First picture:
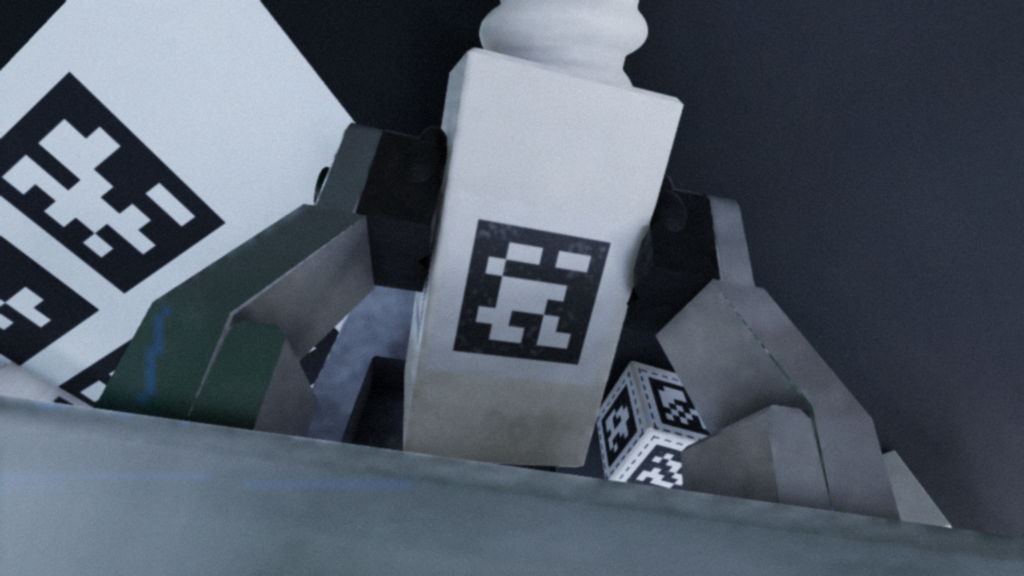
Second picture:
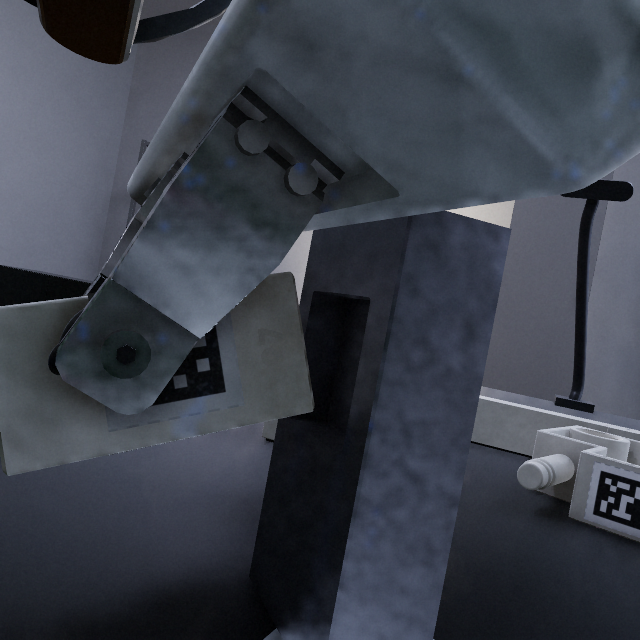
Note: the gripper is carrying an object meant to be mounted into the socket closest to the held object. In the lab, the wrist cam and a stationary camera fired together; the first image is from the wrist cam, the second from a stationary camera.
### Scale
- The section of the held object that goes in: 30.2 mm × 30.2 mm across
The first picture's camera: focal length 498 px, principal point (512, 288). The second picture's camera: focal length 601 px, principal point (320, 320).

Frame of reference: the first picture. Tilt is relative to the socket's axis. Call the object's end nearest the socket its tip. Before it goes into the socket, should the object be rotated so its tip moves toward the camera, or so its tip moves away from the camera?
It should be rotated so its tip moves away from the camera.

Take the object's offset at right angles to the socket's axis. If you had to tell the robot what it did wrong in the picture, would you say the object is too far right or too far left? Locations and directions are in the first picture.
I'd say it's too far right.

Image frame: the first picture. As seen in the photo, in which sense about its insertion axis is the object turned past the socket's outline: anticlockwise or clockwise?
anticlockwise

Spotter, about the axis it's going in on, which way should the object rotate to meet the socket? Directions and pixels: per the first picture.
Clockwise

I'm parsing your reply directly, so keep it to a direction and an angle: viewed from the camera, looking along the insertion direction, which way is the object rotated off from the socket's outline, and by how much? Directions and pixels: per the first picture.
counterclockwise 9°

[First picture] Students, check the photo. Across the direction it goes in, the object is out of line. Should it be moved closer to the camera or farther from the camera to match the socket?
Farther

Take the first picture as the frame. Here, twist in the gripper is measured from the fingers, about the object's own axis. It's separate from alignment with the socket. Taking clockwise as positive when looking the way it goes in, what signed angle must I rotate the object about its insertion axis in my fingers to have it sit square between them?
9°

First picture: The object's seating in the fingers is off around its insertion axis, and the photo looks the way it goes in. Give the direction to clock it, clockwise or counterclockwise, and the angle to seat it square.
clockwise, 9°

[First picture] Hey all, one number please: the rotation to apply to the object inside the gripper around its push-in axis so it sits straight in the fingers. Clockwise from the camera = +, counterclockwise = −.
9°
